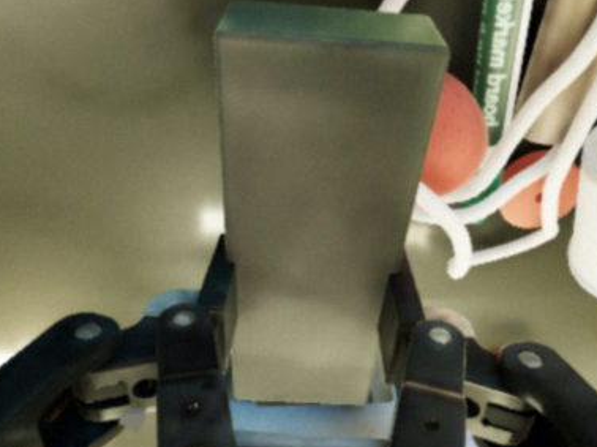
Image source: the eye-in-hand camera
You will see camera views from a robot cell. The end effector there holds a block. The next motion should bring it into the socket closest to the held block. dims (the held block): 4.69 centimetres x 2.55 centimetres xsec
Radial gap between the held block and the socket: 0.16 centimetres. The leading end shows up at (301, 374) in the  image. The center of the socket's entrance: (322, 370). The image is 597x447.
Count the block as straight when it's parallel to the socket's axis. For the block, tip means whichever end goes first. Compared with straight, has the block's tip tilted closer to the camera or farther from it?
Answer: Closer to the camera.
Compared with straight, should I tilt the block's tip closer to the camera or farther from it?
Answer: Farther from the camera.
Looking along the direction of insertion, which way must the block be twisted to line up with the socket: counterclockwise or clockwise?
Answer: counterclockwise
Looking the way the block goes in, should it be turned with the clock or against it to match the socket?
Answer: Against it
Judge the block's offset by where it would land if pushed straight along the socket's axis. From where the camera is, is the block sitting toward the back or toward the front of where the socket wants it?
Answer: front
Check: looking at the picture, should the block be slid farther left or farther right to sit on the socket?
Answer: Farther right
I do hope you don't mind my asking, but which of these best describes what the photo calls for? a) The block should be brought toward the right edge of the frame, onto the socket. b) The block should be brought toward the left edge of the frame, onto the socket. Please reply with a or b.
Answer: a
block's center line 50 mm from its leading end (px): (310, 272)
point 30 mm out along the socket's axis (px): (329, 319)
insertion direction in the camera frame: [-0.07, 0.71, 0.70]
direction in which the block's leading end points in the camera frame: [-0.08, 0.76, 0.65]
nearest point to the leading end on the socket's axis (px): (322, 368)
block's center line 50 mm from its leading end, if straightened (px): (309, 280)
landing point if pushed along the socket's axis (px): (301, 376)
